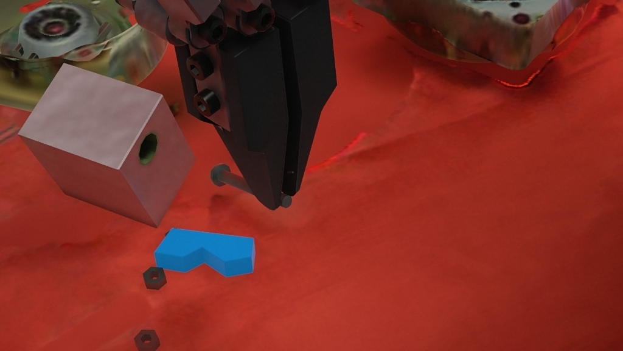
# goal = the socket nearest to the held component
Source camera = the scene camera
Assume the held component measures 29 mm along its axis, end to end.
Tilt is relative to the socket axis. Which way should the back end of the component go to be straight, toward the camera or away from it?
Away from the camera, by 23.9°.

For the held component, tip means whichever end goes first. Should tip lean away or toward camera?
toward

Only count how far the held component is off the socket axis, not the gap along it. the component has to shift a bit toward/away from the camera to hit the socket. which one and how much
away, 3.0 mm

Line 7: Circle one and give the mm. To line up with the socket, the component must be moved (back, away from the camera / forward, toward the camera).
Back, away from the camera, 3.0 mm

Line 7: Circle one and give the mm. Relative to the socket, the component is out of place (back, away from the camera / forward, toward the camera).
Forward, toward the camera, 3.0 mm
